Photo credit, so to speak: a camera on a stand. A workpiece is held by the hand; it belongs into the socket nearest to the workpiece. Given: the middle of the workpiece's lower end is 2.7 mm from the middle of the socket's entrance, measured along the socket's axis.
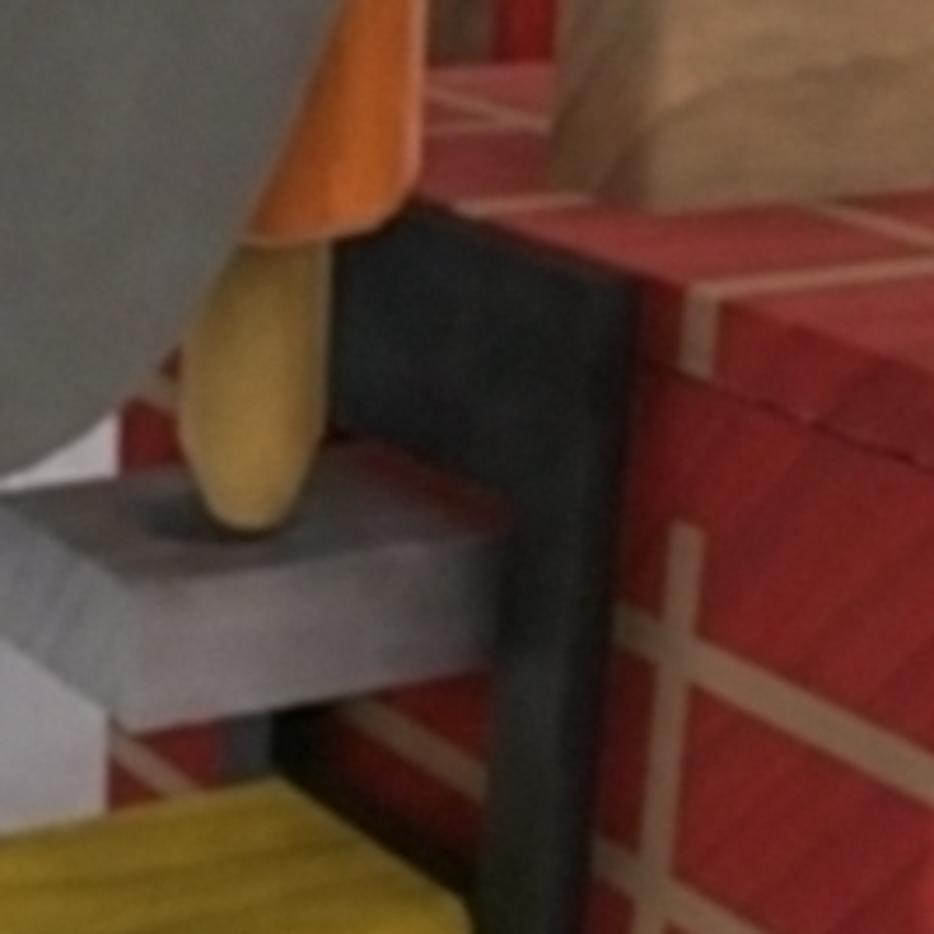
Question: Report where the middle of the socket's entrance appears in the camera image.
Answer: [215, 514]
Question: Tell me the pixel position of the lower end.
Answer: [250, 514]
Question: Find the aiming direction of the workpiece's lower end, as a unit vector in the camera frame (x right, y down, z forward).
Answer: [0.00, 0.90, 0.43]
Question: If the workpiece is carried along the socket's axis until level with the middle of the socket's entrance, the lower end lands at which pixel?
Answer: [247, 571]
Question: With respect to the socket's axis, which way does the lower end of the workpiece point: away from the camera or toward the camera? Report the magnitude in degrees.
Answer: away, 7 deg
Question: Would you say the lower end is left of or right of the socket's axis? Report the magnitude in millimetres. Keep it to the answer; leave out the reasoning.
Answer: right, 1.6 mm
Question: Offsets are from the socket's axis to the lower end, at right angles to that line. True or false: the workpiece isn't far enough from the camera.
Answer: True
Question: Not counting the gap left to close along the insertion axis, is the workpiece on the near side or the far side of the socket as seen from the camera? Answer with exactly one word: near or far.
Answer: near
